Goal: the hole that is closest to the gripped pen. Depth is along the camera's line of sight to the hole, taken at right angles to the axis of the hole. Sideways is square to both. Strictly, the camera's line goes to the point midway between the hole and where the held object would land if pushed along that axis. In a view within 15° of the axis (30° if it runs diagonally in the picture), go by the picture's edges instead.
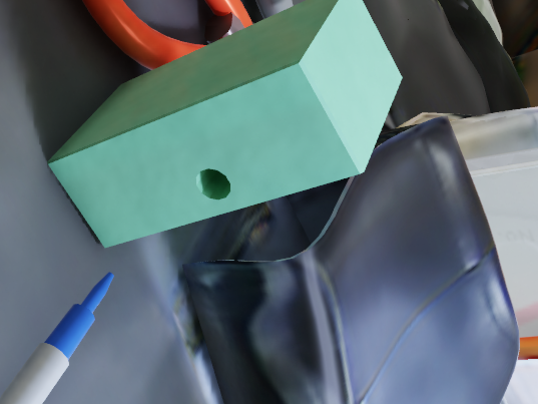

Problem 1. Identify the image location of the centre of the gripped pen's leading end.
(110, 274)
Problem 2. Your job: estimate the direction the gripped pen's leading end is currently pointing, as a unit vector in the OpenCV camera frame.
[0.49, -0.62, 0.62]
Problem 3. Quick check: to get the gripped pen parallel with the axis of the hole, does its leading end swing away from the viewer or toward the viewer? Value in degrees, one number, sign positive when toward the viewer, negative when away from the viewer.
-9
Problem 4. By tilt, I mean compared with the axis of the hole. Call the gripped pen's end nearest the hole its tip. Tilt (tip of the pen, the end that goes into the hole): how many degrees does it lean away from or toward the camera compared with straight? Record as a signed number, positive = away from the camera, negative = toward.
-9°
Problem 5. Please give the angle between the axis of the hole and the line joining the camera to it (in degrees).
40
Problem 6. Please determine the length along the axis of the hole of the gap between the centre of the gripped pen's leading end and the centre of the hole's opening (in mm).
34
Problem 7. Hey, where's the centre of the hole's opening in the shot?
(213, 184)
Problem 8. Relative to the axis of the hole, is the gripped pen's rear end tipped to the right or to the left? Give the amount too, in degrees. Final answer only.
0°
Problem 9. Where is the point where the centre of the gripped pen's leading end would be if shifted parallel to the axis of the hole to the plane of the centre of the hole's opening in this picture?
(185, 169)
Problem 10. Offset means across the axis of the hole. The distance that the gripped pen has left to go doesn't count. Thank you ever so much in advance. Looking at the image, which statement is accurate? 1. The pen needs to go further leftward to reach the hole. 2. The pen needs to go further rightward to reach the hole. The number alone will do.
2
